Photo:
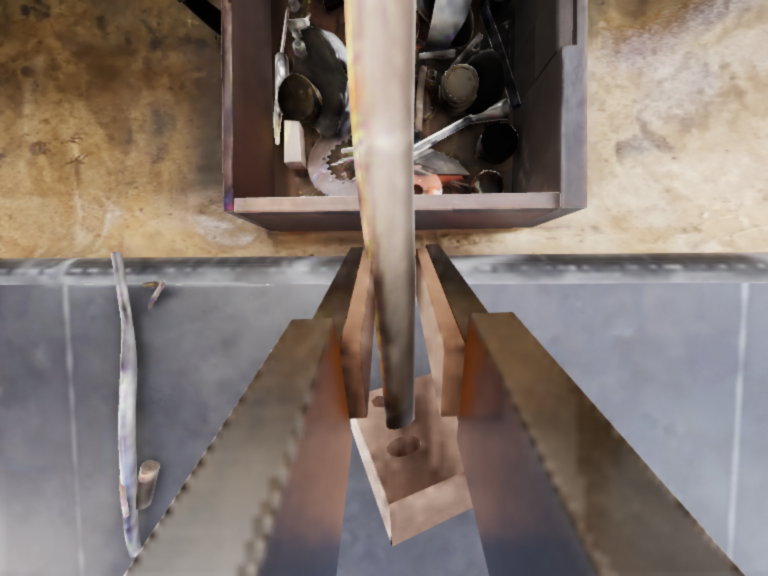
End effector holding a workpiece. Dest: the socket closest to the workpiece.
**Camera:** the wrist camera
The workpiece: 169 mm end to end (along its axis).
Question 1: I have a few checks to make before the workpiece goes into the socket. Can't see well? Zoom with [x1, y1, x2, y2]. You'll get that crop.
[300, 320, 460, 480]
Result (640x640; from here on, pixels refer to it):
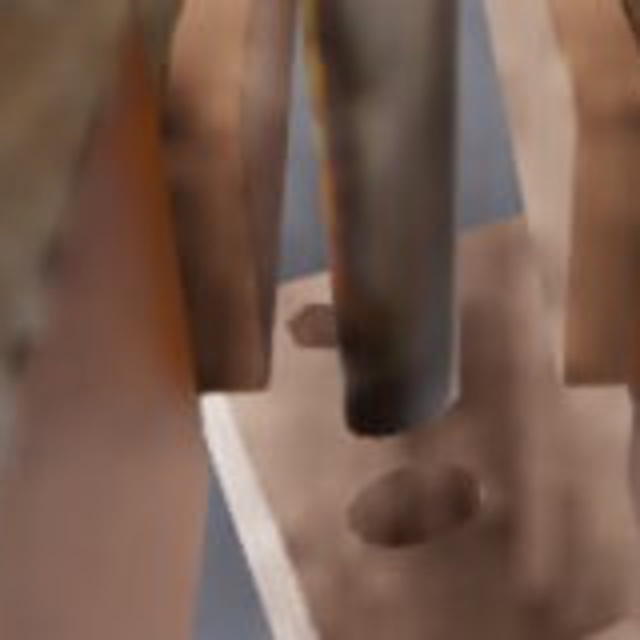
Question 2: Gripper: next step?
Tilt the workpiece's tail end 4 degrees away from the camera, pivoting on its leading end. Move the workpiece 1 mm right. Then guide it straight in.
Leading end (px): (401, 416)
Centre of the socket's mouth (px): (415, 503)
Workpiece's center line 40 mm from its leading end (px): (388, 36)
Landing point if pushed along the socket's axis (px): (405, 502)
